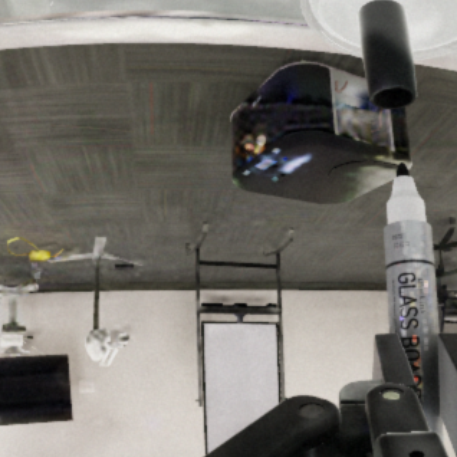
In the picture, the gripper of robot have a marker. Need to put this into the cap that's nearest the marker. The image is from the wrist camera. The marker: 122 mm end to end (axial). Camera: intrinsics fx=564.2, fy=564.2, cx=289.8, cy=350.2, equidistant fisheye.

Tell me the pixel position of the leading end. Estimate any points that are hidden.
x=401, y=162
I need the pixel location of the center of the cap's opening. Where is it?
x=393, y=98
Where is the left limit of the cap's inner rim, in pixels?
x=373, y=100
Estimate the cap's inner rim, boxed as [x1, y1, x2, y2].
[373, 87, 413, 107]
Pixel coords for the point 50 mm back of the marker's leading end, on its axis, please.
x=412, y=306
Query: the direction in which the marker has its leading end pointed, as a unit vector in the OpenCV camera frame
[-0.01, -0.99, 0.15]
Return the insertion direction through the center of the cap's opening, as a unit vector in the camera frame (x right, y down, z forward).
[-0.04, -0.99, 0.10]
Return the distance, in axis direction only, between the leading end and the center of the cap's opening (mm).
20.1 mm
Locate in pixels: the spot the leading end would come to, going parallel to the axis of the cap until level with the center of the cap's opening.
x=395, y=111
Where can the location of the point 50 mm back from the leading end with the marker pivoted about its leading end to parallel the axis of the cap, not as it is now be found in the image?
x=414, y=308
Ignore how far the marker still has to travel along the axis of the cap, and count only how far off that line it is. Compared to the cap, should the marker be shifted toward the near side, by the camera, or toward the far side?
Toward the near side, 9.8 mm.
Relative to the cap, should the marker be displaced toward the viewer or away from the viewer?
Toward the viewer
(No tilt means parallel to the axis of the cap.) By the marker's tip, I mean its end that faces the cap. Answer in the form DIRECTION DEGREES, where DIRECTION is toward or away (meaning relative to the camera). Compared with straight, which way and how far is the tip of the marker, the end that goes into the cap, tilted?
away 4
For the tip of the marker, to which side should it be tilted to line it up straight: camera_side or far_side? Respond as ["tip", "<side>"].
["tip", "camera_side"]
